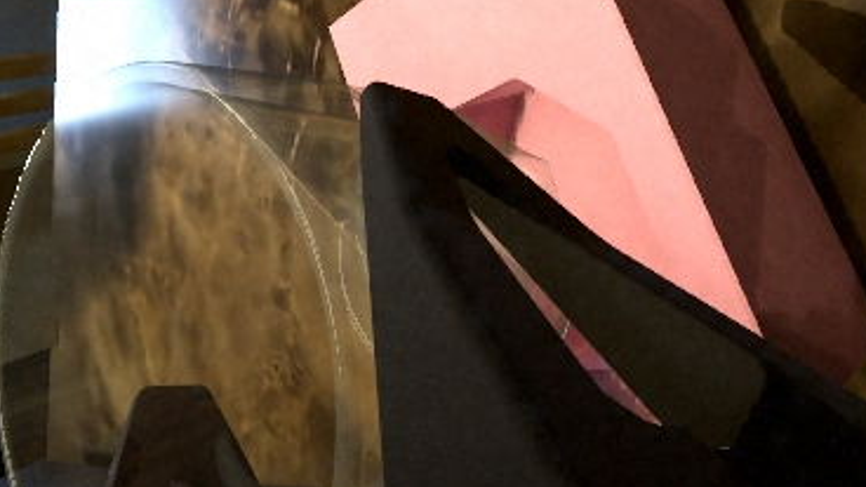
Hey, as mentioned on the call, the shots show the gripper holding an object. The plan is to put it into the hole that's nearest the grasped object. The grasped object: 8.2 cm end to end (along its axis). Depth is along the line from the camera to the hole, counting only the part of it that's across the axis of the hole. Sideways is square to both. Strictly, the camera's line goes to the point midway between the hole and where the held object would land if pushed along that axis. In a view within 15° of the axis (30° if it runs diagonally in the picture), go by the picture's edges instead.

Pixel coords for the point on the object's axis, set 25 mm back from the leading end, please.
(389,275)

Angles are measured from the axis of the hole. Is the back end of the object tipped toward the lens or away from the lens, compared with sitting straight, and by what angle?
Toward the lens, 16°

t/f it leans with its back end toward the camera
true

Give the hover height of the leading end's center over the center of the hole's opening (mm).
27.3 mm

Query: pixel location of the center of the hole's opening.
(527,226)

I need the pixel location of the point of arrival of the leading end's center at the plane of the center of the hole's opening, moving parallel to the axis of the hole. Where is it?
(537,220)

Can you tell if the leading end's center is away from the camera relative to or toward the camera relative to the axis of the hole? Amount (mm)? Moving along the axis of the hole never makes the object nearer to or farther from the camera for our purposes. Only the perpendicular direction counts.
toward, 4.0 mm

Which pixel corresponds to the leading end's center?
(458,254)

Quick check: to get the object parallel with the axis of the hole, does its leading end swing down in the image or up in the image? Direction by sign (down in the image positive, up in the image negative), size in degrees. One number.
-4

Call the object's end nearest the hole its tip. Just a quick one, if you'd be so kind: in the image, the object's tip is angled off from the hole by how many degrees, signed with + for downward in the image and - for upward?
+4°

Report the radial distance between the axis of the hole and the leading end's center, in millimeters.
4.0 mm
